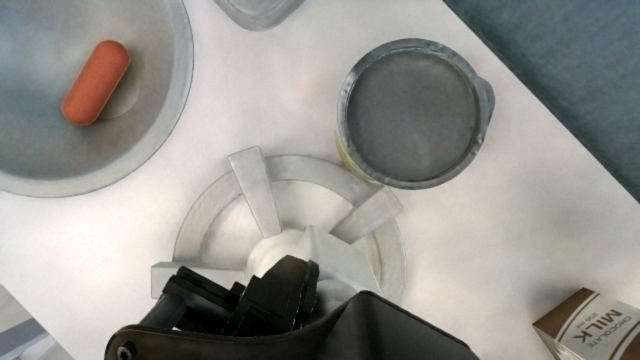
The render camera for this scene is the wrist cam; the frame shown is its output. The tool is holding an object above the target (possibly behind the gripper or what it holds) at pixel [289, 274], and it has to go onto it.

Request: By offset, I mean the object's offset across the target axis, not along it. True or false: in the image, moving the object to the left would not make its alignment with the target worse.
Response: True

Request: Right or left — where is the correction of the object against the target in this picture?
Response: Left

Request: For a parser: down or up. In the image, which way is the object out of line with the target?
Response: up

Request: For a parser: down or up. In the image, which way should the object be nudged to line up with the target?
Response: down

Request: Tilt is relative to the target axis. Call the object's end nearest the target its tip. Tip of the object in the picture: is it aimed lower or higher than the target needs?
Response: higher

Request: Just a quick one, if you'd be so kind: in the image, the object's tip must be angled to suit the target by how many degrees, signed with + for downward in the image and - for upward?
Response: +4°

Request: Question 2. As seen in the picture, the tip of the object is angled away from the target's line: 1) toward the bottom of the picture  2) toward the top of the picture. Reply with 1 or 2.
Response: 2

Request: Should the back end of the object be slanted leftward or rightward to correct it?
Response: It should be slanted leftward.

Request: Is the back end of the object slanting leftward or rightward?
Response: It slants rightward.
